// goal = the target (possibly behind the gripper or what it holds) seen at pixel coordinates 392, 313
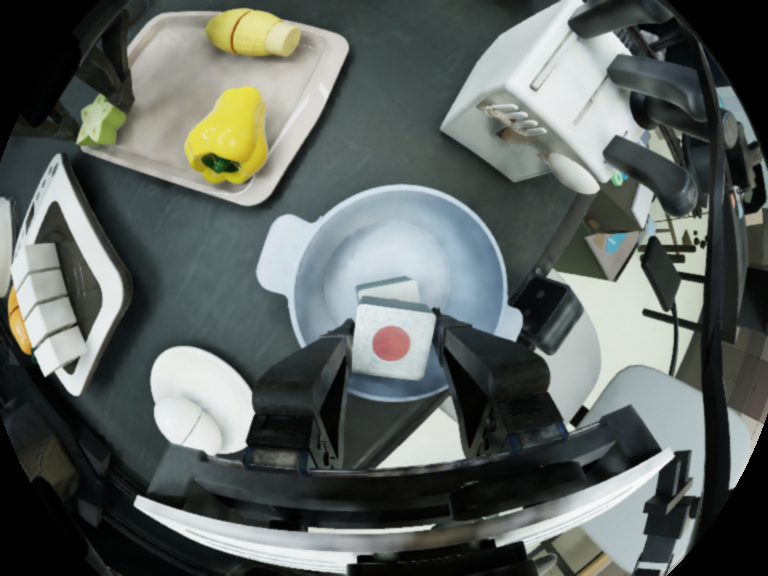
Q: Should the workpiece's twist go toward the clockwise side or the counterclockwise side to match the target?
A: counterclockwise

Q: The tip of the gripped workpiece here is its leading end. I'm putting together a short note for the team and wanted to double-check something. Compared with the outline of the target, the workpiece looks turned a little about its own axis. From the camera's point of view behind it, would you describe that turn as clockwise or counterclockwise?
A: Clockwise

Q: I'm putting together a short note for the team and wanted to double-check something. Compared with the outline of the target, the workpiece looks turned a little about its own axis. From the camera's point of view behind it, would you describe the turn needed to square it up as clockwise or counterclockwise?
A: Counterclockwise

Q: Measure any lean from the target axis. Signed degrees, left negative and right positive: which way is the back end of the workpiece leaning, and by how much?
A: -9°

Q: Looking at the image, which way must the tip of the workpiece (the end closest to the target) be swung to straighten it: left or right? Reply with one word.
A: left

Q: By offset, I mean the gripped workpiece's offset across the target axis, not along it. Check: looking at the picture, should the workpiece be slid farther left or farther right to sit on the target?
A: Farther right

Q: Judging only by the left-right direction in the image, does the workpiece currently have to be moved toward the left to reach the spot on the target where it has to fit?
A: No

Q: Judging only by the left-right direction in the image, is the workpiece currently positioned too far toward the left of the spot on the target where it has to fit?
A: Yes

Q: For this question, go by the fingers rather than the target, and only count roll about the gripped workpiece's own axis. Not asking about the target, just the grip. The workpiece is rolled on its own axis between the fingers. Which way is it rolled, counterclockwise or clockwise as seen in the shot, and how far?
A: Clockwise, 12°

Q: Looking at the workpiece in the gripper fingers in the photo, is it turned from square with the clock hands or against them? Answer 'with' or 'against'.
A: with

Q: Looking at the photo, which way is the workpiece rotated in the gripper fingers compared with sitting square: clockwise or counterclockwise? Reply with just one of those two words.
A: clockwise

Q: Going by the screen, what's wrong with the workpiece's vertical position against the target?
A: It's low

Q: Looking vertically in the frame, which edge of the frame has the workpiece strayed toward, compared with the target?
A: The bottom edge

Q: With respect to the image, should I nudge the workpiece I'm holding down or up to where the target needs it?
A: up
